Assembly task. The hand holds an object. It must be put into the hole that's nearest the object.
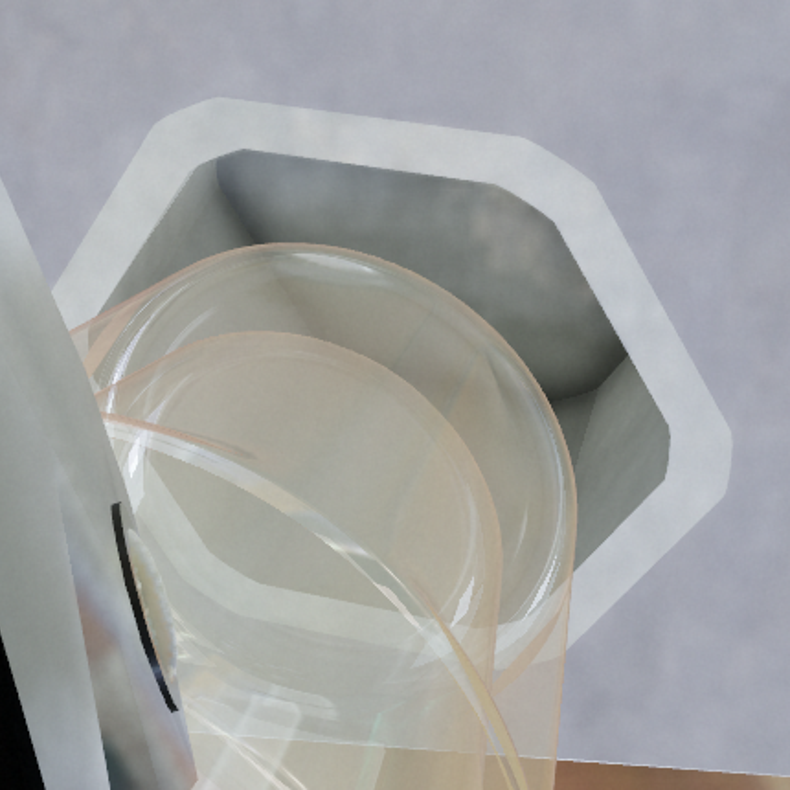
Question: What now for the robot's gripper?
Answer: Tilt the object's tail end 5° right and 10° farther from the camera, pivoting on its leading end. Move the object 0.3 cm farther from the camera. Then guide it straight in.

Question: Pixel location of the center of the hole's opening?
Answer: (366, 401)

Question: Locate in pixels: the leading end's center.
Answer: (329, 470)

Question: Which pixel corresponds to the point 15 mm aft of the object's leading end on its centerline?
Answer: (259, 575)

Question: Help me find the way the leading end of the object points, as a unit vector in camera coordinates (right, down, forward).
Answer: [0.35, -0.34, 0.88]

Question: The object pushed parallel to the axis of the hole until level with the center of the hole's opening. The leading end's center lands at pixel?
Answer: (374, 370)
